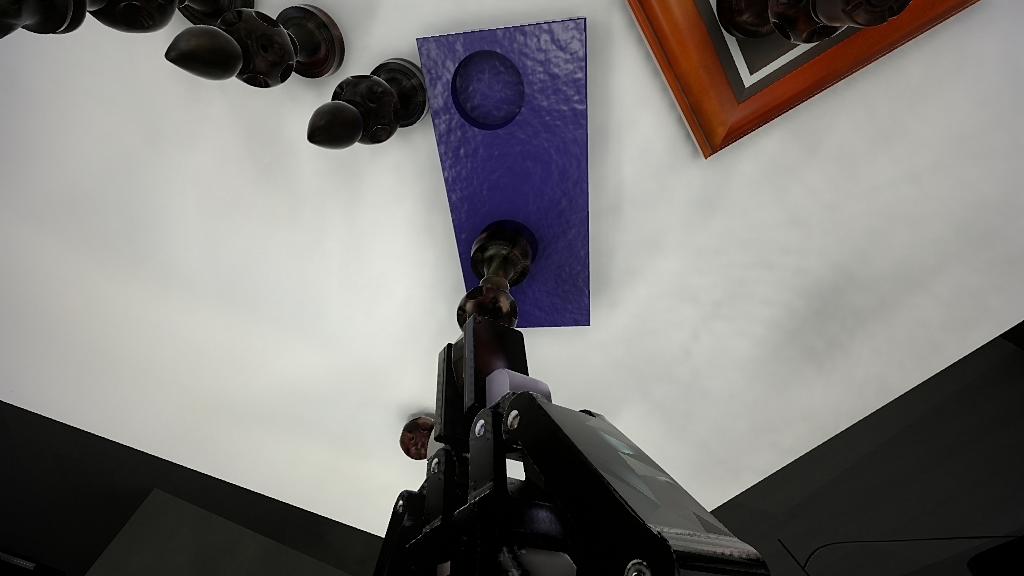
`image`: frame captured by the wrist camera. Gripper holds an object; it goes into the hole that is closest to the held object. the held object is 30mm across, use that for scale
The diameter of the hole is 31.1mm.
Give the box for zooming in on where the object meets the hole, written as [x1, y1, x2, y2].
[410, 180, 580, 350]
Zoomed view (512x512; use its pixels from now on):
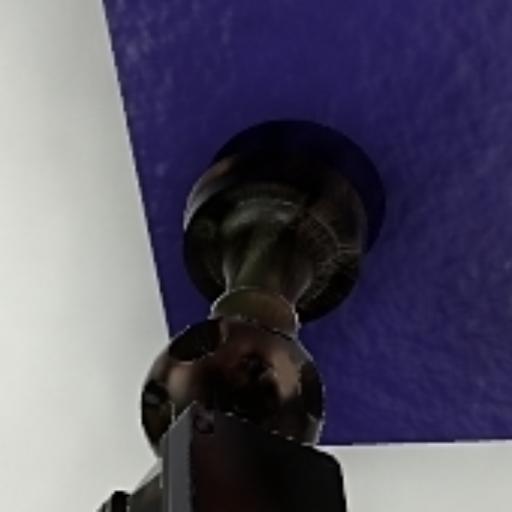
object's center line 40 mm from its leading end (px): (245, 384)
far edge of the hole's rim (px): (276, 280)
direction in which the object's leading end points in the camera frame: [0.09, -0.62, 0.78]
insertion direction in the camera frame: [0.09, -0.55, 0.83]
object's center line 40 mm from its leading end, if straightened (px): (246, 363)
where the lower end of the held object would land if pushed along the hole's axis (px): (282, 200)
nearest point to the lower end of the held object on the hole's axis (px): (288, 227)
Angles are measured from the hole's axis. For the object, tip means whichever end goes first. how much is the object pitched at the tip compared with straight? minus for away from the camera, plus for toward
+5.4°
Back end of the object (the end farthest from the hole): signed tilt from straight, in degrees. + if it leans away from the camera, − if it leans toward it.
5.4°
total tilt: 5.4 degrees
